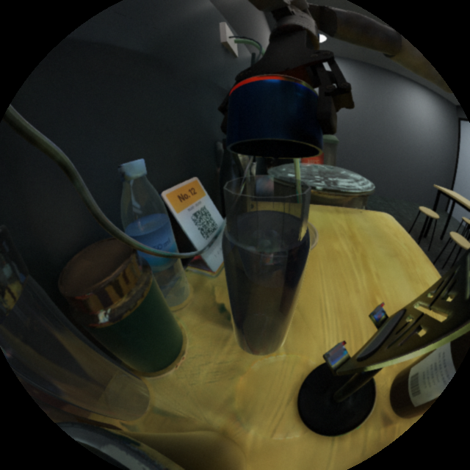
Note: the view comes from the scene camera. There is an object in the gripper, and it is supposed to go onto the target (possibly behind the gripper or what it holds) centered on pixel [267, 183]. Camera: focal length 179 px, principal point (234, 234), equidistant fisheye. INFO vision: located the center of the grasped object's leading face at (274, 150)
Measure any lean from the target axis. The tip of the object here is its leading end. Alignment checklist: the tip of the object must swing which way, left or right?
right
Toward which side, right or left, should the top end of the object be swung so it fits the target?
left
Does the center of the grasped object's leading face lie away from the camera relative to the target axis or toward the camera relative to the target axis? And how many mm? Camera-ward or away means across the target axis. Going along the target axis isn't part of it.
Can't tell exactly from this view: somewhere between 1.0 mm away and 13.0 mm away. I'd look again from closer, or from another side.
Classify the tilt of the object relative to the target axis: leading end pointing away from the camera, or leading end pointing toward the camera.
Toward
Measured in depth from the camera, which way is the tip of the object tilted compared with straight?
Toward the camera
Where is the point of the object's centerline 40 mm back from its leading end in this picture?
(274, 97)
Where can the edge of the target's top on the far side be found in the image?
(267, 174)
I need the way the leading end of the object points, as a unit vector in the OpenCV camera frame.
[-0.02, 0.96, 0.27]
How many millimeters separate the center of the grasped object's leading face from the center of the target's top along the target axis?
21.0 mm
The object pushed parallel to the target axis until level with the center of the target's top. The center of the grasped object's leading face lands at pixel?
(274, 181)
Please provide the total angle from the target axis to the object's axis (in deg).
16°
